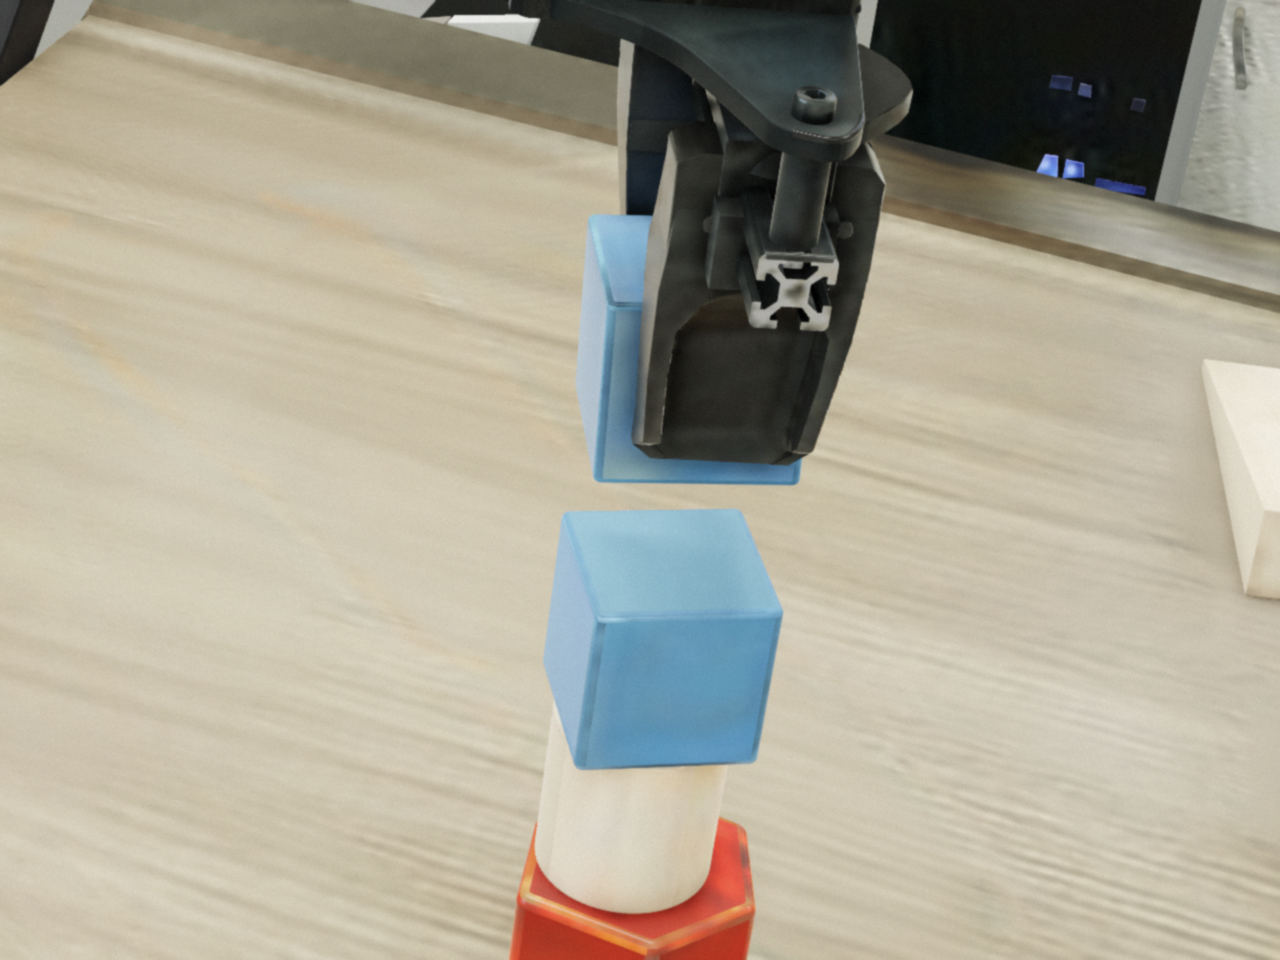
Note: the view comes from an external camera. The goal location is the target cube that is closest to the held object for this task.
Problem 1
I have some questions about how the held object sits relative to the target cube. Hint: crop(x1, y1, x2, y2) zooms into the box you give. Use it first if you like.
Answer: crop(450, 300, 920, 770)
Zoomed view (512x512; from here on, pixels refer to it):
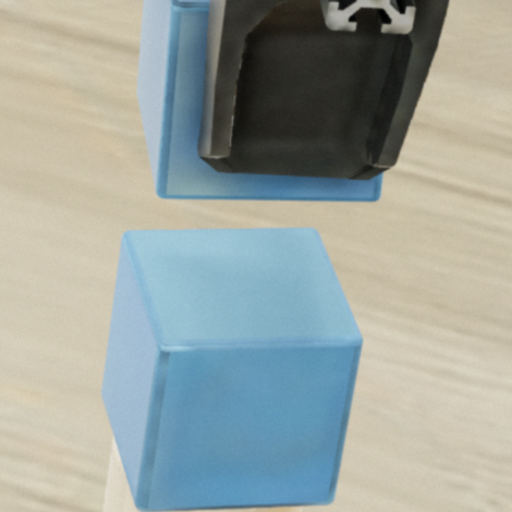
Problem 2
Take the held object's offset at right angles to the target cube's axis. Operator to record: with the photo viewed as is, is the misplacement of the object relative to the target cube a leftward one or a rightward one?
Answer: Leftward
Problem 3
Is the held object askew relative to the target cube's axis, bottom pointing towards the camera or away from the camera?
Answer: Towards
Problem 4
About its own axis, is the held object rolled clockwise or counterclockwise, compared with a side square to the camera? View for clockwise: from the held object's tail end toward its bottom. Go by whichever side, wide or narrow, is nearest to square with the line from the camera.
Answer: Counterclockwise
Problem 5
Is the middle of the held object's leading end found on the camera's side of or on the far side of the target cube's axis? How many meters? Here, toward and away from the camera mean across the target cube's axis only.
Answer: 0.0038 m to the camera's side
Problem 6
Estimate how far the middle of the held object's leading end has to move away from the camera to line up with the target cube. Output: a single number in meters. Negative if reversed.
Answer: 0.0038
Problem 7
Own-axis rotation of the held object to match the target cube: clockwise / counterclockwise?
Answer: Counterclockwise
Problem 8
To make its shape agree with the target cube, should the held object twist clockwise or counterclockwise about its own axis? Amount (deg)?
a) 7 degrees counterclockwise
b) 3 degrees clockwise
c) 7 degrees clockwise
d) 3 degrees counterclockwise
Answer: a
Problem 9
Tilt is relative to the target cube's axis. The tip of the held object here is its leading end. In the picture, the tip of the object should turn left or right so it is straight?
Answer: left
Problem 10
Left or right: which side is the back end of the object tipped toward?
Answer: Left
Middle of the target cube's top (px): (241, 282)
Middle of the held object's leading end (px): (255, 147)
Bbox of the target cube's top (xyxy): [119, 222, 367, 345]
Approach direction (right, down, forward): [-0.12, 0.83, 0.54]
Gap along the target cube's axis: 0.0248 m
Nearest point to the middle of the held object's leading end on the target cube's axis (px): (264, 133)
